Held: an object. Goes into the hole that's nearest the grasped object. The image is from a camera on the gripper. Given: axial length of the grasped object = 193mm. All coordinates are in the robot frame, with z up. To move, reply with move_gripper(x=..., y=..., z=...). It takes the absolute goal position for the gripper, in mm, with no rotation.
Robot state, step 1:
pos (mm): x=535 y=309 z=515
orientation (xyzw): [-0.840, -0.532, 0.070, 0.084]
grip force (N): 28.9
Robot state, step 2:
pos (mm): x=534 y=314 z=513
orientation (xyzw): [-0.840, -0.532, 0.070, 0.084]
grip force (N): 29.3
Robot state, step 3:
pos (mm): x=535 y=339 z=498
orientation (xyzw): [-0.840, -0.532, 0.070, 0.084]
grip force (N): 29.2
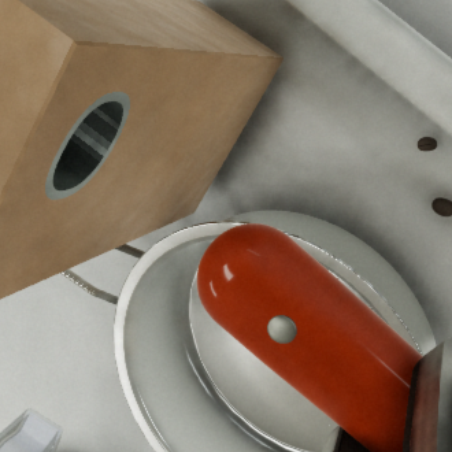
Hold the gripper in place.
move_gripper(x=535, y=339, z=498)
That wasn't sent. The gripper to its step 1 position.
move_gripper(x=535, y=309, z=515)
